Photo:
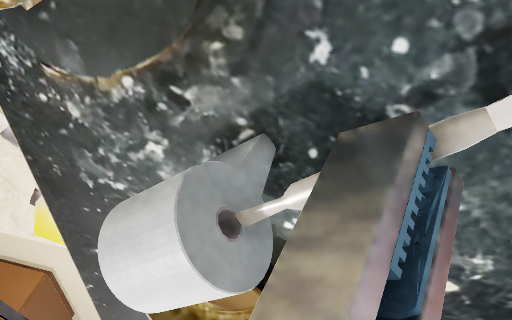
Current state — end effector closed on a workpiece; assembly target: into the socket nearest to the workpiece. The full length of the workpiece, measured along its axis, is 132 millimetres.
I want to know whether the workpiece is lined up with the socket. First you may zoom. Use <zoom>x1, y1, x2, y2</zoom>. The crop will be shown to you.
<zoom>200, 140, 340, 280</zoom>
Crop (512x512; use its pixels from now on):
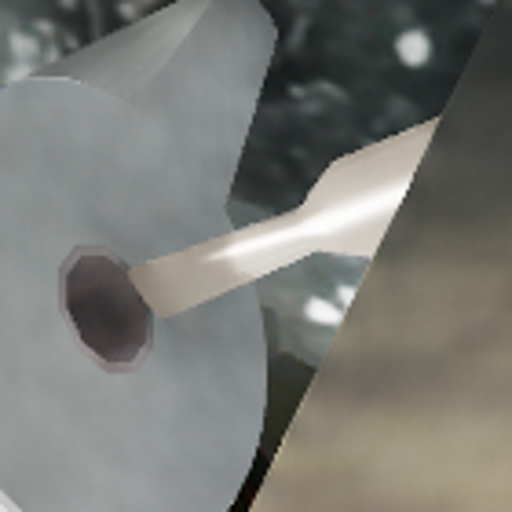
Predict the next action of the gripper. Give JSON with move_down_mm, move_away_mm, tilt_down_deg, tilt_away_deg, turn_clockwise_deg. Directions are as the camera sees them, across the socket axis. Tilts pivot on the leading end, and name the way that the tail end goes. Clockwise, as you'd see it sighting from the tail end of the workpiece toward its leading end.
{"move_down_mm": 0.0, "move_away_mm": -1.5, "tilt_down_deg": 2, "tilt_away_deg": -6, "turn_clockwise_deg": 0}
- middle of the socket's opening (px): [106, 308]
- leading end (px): [145, 295]
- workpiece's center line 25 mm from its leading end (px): [376, 201]
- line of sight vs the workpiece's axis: 55 deg
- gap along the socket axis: 3.5 mm
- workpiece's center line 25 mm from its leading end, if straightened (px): [365, 216]
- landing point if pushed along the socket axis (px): [117, 304]
